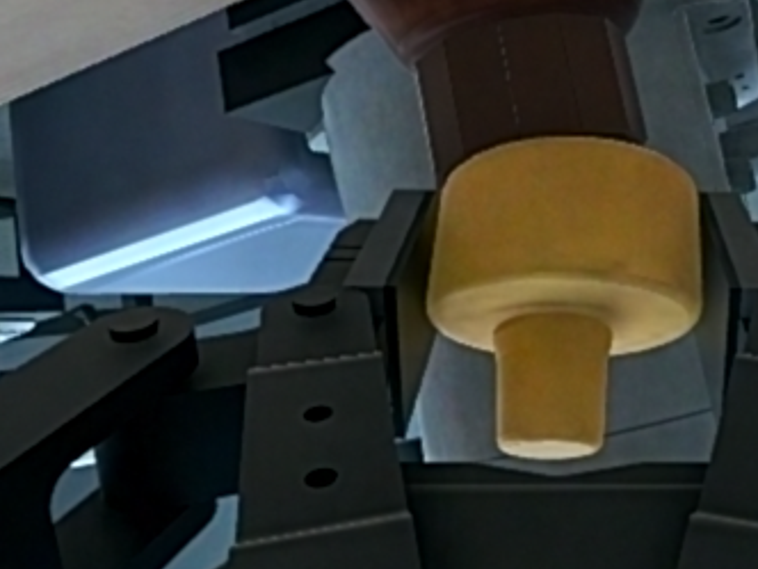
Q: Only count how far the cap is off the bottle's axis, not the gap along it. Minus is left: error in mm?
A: 3.7 mm
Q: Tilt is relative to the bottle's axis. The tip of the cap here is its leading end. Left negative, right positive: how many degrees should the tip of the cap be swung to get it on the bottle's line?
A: -11.3°
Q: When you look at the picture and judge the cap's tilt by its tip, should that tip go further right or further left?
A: The tip should go further left.
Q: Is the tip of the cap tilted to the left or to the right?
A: The tip is tilted to the right.
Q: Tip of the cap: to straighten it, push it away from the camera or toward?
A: Toward
